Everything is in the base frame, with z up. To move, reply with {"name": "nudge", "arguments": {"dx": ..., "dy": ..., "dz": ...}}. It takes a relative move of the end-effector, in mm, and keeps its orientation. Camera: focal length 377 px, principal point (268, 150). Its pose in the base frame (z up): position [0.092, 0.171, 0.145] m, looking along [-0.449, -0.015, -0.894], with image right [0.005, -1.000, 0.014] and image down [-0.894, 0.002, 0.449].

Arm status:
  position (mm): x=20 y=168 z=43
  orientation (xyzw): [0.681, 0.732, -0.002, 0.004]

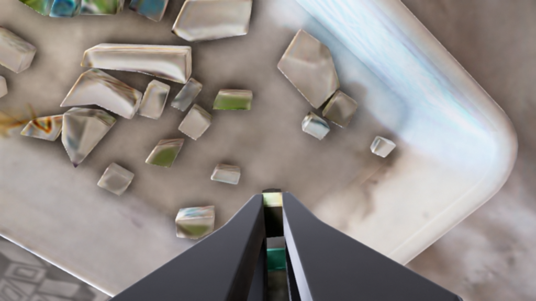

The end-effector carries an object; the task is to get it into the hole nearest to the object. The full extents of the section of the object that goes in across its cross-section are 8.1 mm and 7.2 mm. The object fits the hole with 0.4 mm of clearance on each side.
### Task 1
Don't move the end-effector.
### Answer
{"name": "nudge", "arguments": {"dx": 0, "dy": 0, "dz": 0}}
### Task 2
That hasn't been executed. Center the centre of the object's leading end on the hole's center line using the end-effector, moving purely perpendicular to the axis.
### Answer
{"name": "nudge", "arguments": {"dx": 0, "dy": 0, "dz": 4}}
